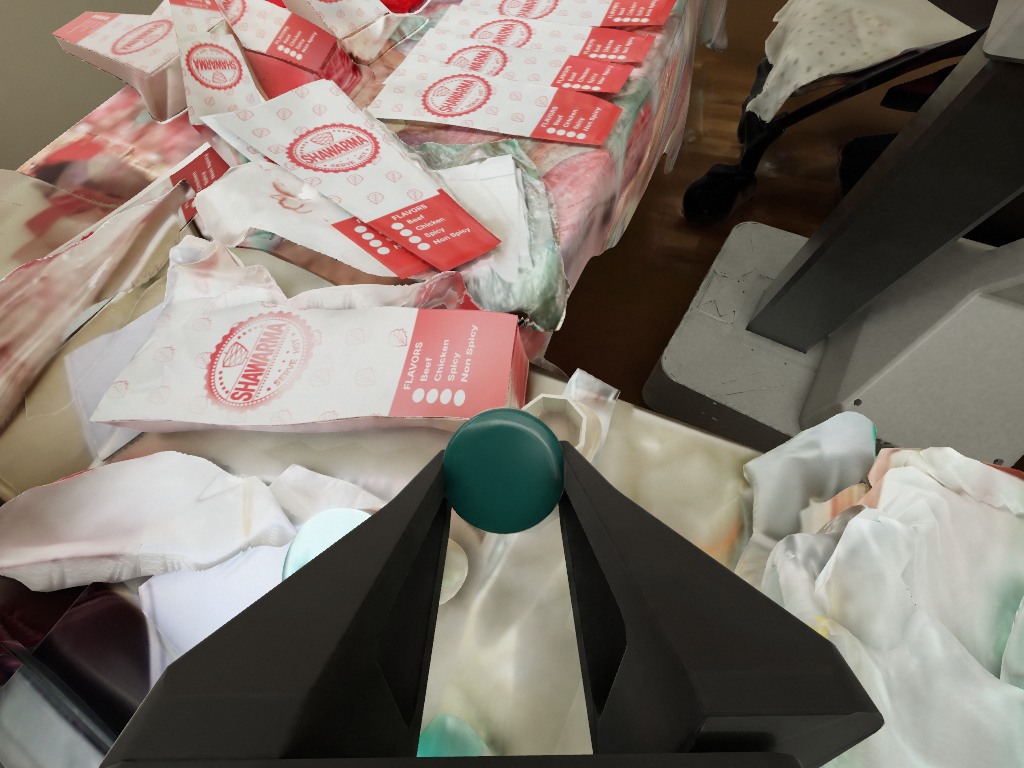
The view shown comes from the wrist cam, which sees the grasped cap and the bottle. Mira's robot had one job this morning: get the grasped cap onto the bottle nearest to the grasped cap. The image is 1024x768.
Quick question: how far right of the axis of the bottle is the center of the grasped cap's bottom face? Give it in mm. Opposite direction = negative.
-16.5
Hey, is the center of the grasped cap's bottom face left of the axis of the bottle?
yes
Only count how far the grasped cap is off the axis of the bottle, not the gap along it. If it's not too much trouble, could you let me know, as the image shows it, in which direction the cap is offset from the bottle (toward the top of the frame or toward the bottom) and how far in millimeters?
Toward the bottom of the frame, 17.4 mm
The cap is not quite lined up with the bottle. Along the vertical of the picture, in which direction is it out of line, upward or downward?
Downward
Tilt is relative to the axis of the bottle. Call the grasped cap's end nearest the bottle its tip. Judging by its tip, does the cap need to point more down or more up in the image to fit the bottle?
down
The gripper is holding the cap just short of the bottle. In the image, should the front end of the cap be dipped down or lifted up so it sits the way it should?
down
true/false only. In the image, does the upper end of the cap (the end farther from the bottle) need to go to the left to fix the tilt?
true
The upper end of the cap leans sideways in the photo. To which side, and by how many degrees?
Right, 7.5°
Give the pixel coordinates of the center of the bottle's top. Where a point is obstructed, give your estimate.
(551, 426)
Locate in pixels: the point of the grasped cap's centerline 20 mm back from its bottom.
(504, 470)
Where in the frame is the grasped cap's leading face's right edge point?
(555, 456)
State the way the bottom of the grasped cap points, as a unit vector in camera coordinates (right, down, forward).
[-0.02, 0.03, 1.00]
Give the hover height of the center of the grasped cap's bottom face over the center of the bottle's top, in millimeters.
22.3 mm
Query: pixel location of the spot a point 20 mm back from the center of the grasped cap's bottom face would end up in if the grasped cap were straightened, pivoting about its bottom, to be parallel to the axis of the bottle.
(494, 444)
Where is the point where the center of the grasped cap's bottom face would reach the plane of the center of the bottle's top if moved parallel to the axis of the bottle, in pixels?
(511, 469)
